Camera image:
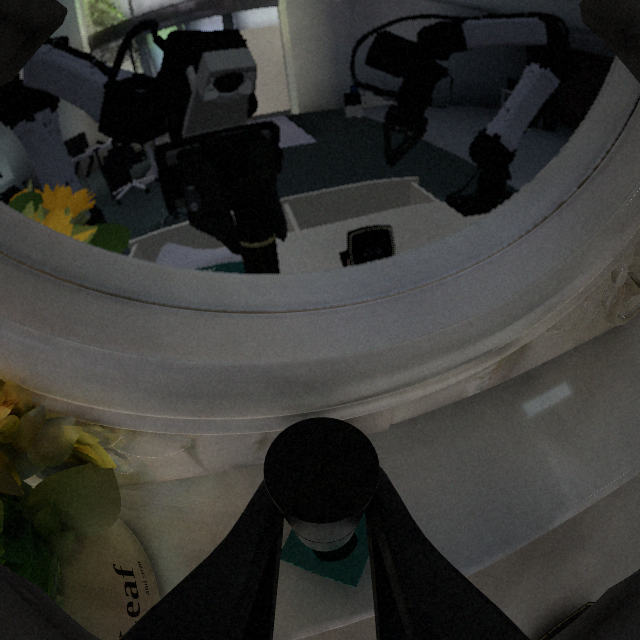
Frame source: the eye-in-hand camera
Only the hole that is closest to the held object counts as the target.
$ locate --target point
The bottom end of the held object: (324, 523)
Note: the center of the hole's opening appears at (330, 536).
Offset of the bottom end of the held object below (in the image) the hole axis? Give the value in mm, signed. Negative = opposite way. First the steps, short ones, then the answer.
Leading end at (324, 523), hole at (330, 536)
Gap along the axis ≈ 19.1 mm
Pushed straight in, it lands at (328, 529)
Its miss has a component of 6.4 px toward the top of the picture
Scale that way ≈ 2.02 px/mm
Offset = 6.4 / 2.02 = 3.2 mm
Final answer: -3.2
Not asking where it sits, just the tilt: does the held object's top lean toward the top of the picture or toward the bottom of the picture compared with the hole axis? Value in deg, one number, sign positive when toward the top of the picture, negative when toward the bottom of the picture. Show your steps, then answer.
Leading end at (324, 523)
50 mm back along its center line: (323, 494)
If it were straight, that would be at (310, 495)
The difference has a component of 0.3 px toward the top of the picture
At about 3.4 px/mm, that's 0.3 / 3.4 = 0.1 mm
Its top leans asin(0.1 / 50) = 0° that way
Final answer: 0
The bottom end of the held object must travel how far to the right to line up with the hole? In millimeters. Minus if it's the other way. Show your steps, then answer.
Leading end at (324, 523), hole at (330, 536)
Gap along the axis ≈ 19.1 mm
Pushed straight in, it lands at (328, 529)
Its miss has a component of 2.6 px to the left
Scale that way ≈ 2.18 px/mm
Offset = 2.6 / 2.18 = 1.2 mm
Final answer: 1.2
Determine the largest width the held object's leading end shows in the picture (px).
60
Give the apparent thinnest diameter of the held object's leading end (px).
55
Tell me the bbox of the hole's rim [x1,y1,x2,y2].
[303, 511, 358, 561]
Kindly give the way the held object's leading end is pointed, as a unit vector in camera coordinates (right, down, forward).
[0.02, 0.71, 0.70]
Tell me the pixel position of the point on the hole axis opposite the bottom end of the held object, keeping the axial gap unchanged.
(327, 530)
